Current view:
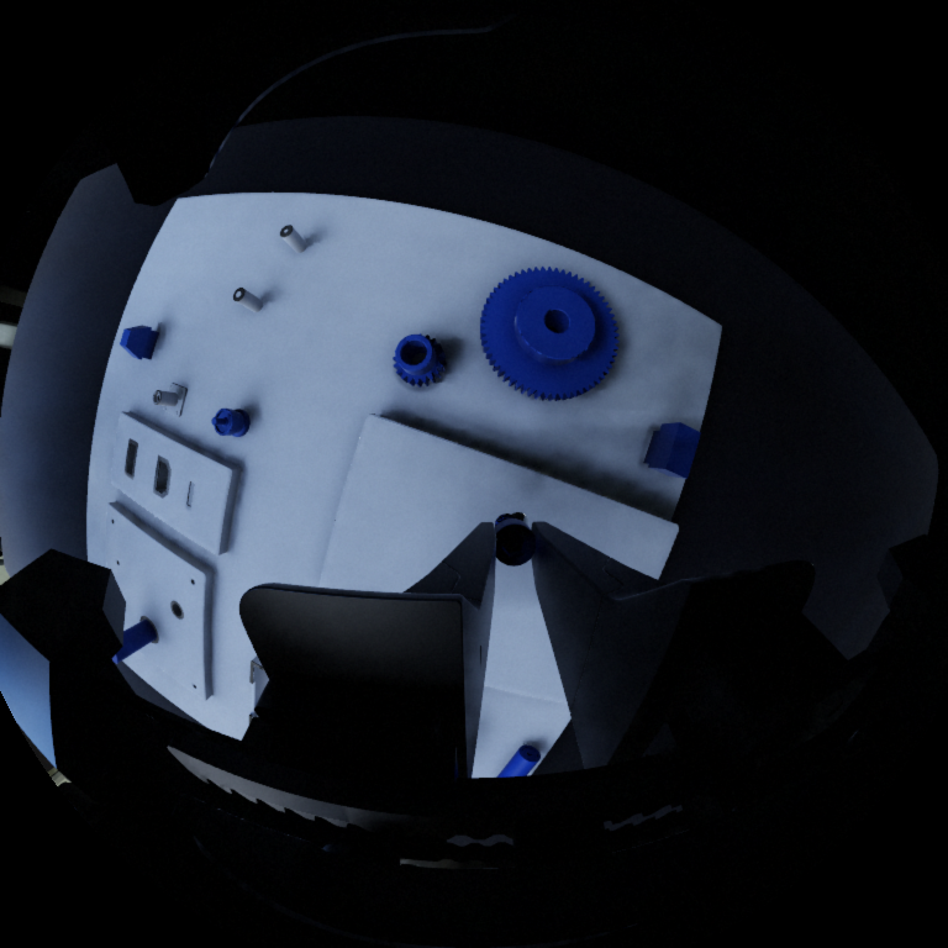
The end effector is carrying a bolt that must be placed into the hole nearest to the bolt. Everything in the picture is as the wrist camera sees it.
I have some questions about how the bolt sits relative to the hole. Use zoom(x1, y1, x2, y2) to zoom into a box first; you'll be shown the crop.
zoom(420, 470, 550, 600)
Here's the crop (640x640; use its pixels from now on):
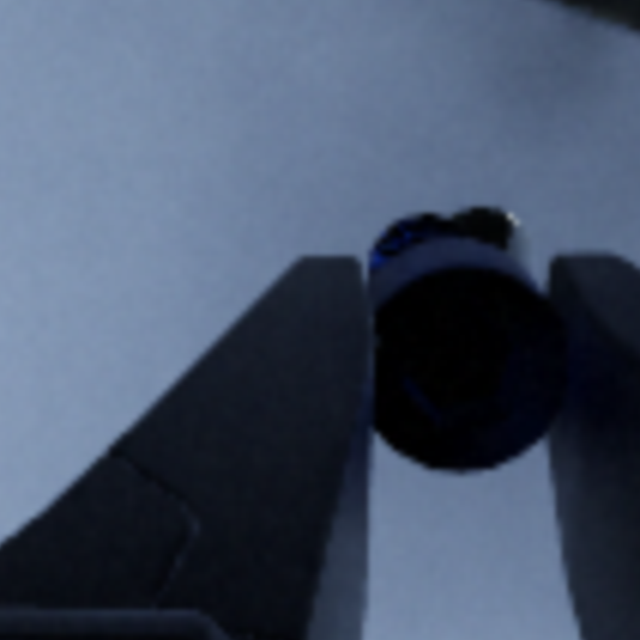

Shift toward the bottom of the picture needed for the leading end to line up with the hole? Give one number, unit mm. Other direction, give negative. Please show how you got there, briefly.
Leading end at (422, 266), hole at (480, 261)
Gap along the axis ≈ 17.7 mm
Pushed straight in, it lands at (406, 221)
Its miss has a component of 39.9 px toward the top of the picture
Scale that way ≈ 11.65 px/mm
Offset = 39.9 / 11.65 = 3.4 mm
So: 3.4

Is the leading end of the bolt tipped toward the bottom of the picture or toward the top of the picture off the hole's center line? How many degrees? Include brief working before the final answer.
Leading end at (422, 266)
20 mm back along its center line: (450, 335)
If it were straight, that would be at (447, 334)
The difference has a component of 0.7 px toward the bottom of the picture
At about 15.33 px/mm, that's 0.7 / 15.33 = 0.0 mm
Its back end leans asin(0.0 / 20) = 0° that way
So: 0 degrees

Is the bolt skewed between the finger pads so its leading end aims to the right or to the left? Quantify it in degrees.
0 degrees
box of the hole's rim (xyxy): [428, 209, 532, 312]
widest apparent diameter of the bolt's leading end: 112 px
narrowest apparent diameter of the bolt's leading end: 108 px
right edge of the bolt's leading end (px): (478, 266)
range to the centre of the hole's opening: 15.0 cm
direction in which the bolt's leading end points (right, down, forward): [0.00, -0.08, 1.00]
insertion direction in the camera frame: [0.01, -0.08, 1.00]
